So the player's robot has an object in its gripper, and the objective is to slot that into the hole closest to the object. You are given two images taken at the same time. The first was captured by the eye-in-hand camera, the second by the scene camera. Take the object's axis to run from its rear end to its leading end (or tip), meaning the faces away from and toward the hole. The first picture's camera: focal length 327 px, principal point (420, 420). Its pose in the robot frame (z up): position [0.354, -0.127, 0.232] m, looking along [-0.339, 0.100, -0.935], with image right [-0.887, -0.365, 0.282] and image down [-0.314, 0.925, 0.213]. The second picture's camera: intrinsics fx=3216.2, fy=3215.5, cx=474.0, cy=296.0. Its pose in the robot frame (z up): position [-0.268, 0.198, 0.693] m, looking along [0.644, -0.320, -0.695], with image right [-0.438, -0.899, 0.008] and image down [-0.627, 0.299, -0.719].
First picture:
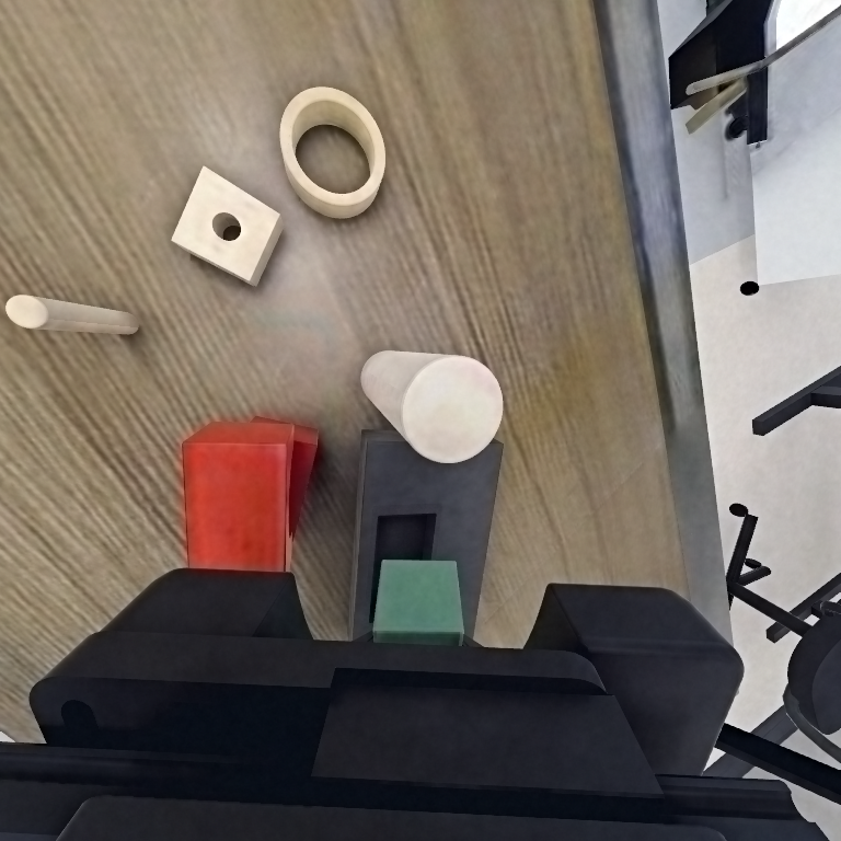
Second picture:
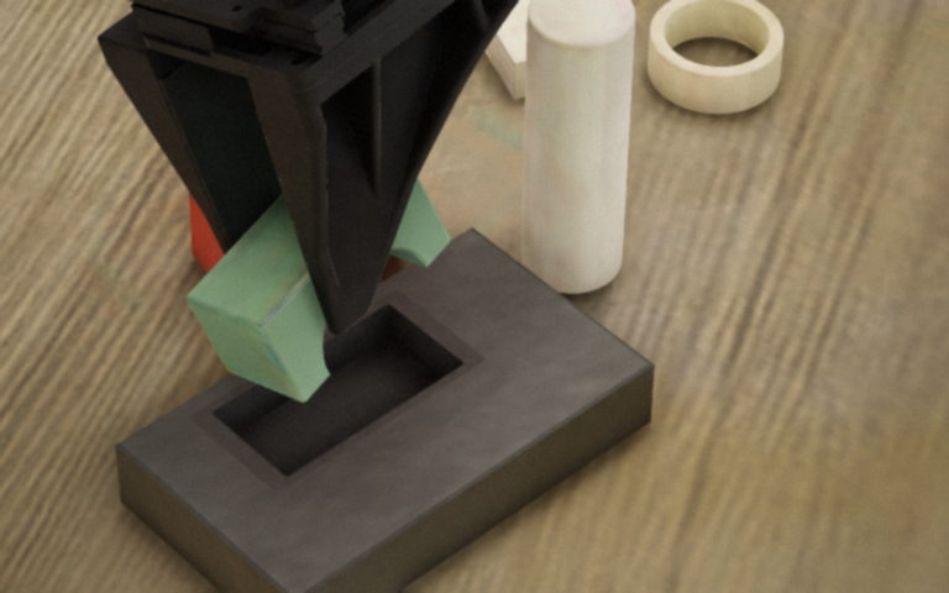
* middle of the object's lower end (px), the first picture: (417, 607)
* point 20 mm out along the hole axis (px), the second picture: (337, 334)
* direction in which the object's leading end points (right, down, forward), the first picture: [0.00, -0.45, 0.89]
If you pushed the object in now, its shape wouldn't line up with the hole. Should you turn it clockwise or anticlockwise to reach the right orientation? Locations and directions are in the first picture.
Turn it clockwise.
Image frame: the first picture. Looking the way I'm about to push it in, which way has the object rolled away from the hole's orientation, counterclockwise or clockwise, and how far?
Counterclockwise, 7°.
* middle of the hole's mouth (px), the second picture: (338, 387)
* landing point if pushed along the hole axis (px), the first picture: (402, 566)
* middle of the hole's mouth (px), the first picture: (402, 568)
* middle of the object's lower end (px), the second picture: (340, 306)
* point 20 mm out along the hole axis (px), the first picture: (412, 595)
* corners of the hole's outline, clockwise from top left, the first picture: (377, 515), (436, 513), (424, 615), (368, 623)
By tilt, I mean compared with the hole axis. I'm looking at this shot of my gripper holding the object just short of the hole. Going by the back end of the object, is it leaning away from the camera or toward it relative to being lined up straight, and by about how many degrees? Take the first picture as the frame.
Away from the camera, 9°
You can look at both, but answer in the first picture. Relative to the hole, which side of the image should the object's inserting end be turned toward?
Left
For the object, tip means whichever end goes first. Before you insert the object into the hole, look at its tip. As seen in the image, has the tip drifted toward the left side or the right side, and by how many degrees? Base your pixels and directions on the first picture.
The right side, 19 degrees
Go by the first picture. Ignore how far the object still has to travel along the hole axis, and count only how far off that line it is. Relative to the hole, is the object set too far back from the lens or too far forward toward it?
Too far forward toward the lens, 1 mm.
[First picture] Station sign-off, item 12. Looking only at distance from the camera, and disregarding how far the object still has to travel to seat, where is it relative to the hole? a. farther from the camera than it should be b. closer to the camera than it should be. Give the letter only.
b
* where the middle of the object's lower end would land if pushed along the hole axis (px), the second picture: (342, 384)
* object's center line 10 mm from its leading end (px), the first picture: (417, 630)
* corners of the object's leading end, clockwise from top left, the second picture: (374, 212), (453, 240), (304, 405), (227, 372)
